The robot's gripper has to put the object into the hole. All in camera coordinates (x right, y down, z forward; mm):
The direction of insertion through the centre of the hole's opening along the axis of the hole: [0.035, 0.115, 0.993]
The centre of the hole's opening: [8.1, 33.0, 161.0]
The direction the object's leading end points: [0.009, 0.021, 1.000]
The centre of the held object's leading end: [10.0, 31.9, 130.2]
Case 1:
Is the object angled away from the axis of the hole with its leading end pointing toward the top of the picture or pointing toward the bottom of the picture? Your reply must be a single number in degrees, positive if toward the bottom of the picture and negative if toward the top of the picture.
-5

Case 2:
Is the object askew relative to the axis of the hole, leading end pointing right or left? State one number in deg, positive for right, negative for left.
-1

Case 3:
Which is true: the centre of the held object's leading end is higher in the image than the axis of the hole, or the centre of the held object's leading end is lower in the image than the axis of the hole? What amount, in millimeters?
Lower, 2 mm

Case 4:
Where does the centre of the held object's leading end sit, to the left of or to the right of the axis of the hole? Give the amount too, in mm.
Right, 3 mm
